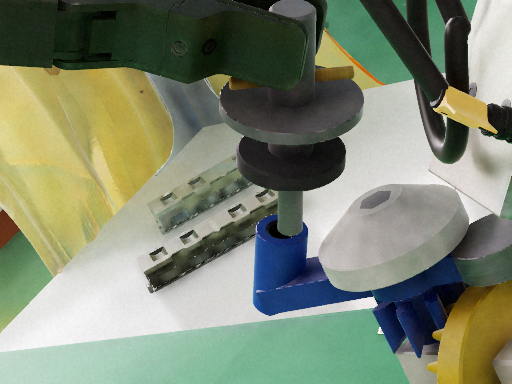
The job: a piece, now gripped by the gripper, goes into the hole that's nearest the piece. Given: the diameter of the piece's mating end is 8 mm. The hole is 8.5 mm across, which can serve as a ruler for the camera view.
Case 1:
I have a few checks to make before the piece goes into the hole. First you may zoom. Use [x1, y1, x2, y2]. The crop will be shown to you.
[220, 150, 350, 280]
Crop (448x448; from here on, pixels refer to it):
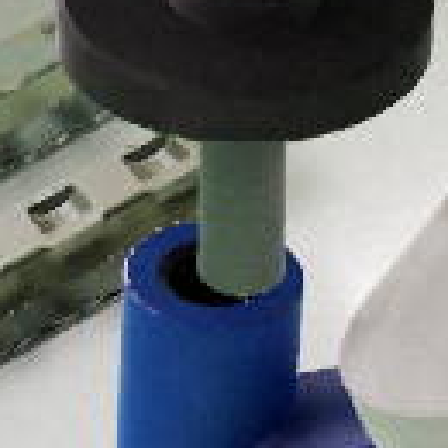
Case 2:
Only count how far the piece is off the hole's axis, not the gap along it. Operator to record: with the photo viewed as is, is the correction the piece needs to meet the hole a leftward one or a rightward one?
Leftward
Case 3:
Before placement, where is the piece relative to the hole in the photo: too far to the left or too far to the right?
It's too far to the right.
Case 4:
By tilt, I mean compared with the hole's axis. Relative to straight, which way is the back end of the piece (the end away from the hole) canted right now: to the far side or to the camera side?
Far side
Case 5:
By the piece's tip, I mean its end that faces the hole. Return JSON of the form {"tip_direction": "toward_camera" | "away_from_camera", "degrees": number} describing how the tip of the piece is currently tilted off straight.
{"tip_direction": "toward_camera", "degrees": 2}
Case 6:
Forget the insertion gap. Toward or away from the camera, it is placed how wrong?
Too much toward the camera
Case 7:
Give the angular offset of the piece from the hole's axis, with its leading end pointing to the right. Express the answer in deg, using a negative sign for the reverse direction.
1
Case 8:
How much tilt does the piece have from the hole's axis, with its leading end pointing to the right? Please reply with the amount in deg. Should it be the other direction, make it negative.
1
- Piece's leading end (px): (241, 277)
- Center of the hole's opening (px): (214, 274)
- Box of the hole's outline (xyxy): [168, 247, 261, 301]
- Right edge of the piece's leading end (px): (284, 278)
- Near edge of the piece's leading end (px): (240, 302)
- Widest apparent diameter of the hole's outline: 93 px
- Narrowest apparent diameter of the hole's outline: 54 px
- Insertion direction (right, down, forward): [-0.01, 0.82, 0.57]
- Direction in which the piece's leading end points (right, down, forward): [0.00, 0.84, 0.54]
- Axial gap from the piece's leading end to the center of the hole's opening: 3.1 mm
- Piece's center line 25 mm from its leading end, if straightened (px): (248, 53)
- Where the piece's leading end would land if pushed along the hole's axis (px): (240, 305)
